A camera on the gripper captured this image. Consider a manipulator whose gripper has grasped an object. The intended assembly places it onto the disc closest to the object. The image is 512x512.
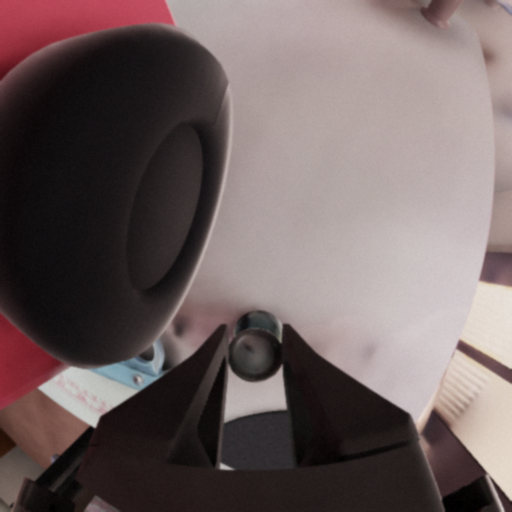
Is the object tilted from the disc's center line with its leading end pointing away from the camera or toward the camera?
away

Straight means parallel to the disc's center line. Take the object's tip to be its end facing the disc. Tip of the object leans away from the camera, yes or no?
Yes

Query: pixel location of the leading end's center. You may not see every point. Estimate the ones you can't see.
(255, 355)

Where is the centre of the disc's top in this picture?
(258, 335)

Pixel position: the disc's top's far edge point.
(255, 357)

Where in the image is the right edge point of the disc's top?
(283, 338)

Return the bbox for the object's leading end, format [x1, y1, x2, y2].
[227, 329, 283, 382]

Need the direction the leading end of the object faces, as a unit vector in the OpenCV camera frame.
[0.01, 0.58, 0.82]

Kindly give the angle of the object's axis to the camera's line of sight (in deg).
13

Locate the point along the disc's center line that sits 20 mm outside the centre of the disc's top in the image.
(256, 349)

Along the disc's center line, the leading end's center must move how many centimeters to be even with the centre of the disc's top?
2.88 cm

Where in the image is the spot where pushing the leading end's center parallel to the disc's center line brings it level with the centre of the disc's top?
(258, 334)
